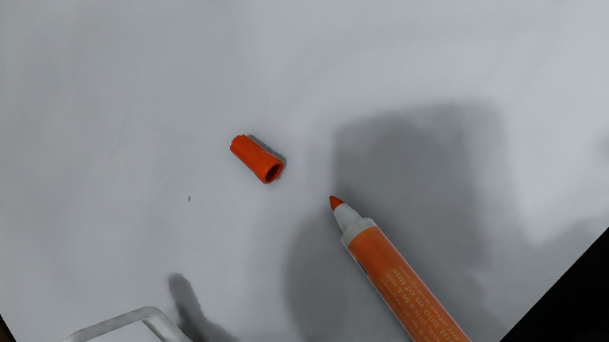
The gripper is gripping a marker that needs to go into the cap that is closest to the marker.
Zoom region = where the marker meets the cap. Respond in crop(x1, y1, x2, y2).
crop(230, 110, 380, 260)
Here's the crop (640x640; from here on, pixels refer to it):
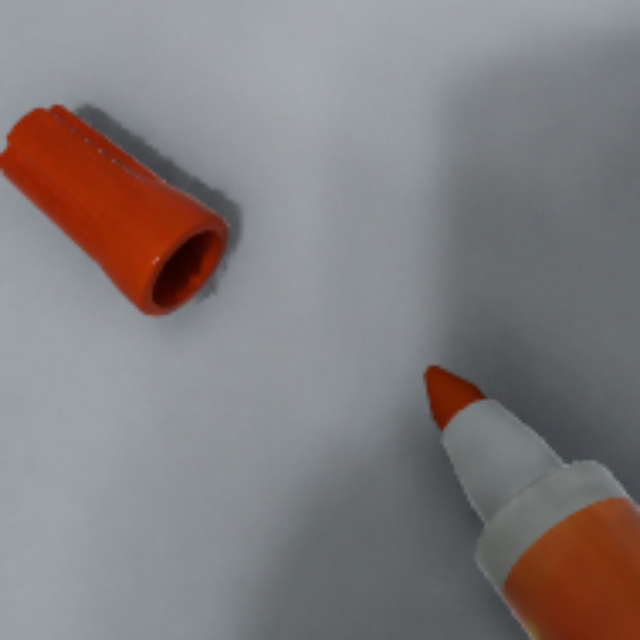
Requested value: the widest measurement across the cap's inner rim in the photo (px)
94
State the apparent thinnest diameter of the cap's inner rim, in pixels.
40
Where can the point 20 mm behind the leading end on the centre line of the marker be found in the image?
(531, 502)
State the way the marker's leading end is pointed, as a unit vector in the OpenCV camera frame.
[-0.49, -0.65, 0.58]
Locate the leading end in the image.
(427, 367)
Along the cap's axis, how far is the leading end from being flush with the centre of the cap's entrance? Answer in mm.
31.1 mm
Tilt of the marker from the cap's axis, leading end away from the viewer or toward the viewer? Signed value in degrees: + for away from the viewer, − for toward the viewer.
14
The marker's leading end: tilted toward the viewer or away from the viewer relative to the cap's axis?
away
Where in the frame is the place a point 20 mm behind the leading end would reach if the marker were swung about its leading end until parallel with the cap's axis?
(570, 482)
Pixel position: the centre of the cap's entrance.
(187, 269)
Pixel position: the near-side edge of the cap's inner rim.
(170, 256)
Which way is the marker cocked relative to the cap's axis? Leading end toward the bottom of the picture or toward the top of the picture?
up
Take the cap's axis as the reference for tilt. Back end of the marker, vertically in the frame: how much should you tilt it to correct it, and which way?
12°, up
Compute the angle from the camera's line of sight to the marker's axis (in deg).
60
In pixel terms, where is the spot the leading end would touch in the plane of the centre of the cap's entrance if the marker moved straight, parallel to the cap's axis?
(228, 207)
